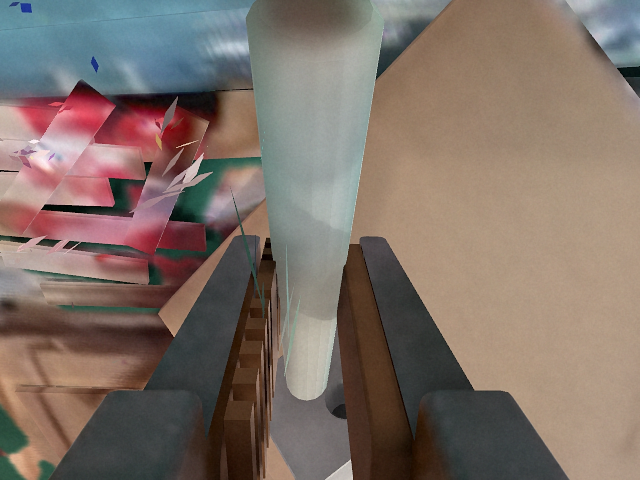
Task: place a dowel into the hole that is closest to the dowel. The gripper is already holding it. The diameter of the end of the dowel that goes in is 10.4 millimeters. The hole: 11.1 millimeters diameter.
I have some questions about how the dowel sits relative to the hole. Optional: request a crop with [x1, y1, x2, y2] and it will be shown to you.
[260, 310, 420, 470]
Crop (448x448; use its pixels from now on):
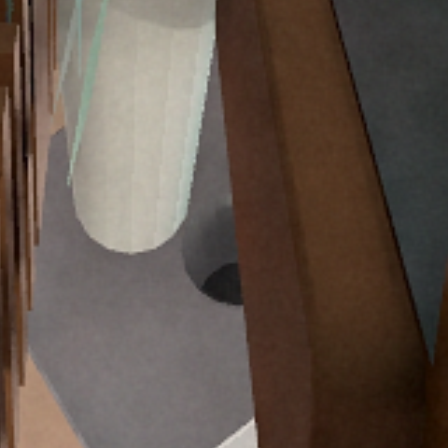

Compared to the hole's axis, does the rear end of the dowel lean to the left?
No

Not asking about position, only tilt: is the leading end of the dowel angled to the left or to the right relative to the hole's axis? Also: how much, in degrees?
6° left

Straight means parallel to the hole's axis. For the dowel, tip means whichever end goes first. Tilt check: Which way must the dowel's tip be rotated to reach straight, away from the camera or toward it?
The tip must be rotated 6° toward the camera.

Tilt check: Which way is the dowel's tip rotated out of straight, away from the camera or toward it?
The tip is rotated 6° away from the camera.

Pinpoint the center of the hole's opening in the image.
[236, 247]

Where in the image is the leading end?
[131, 196]

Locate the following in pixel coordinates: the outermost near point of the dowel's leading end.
[141, 255]

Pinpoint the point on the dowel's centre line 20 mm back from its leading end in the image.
[133, 123]

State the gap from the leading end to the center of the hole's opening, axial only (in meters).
0.015

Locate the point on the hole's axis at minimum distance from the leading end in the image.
[230, 193]

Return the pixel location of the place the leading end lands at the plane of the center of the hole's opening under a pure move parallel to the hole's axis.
[147, 250]

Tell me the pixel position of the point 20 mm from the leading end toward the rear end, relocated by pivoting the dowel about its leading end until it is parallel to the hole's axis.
[104, 105]

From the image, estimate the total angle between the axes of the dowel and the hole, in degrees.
8
